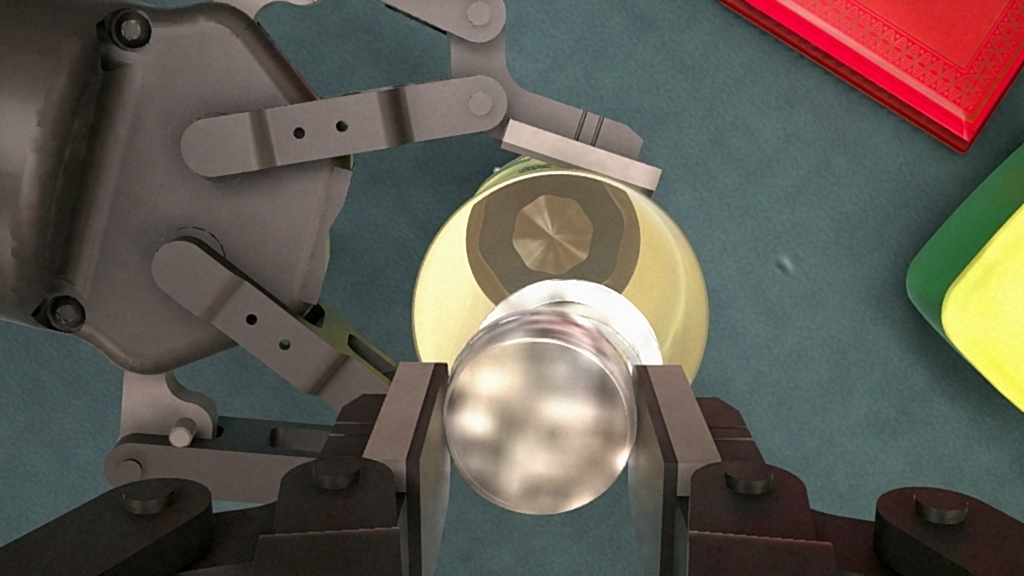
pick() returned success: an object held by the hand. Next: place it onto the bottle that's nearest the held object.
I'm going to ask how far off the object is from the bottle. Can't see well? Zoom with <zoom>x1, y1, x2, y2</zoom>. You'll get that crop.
<zoom>350, 200, 690, 540</zoom>
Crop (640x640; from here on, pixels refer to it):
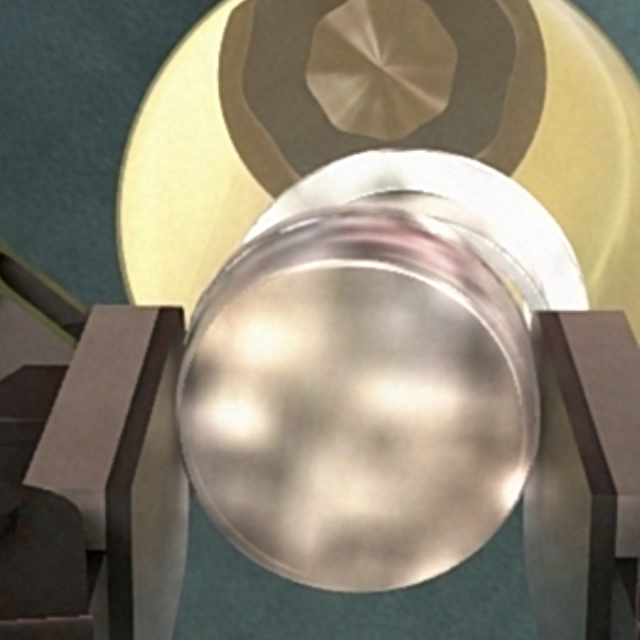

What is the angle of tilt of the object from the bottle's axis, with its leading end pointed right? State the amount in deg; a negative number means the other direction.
1

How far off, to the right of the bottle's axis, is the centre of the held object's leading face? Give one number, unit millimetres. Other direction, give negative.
-4.0

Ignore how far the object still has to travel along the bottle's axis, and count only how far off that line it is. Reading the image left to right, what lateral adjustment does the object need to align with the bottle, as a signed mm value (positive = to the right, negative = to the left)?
+4.0 mm

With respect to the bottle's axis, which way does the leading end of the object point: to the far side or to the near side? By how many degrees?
Near side, 2 degrees

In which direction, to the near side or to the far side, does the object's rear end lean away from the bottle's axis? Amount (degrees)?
Far side, 2 degrees

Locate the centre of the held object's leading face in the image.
(357, 374)

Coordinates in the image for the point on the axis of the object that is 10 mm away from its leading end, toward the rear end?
(357, 415)

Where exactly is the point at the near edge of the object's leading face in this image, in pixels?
(344, 202)

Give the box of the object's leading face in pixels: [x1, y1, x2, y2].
[182, 202, 534, 540]

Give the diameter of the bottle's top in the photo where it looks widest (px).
306 px

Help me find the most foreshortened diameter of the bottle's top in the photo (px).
295 px

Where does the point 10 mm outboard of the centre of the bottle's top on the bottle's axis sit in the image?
(411, 400)

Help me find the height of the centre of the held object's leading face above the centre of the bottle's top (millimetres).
3.5 mm

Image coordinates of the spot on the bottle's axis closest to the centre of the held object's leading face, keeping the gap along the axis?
(409, 377)

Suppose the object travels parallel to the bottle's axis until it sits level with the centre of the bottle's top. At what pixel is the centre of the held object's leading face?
(357, 362)

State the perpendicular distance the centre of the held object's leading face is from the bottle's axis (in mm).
4.1 mm
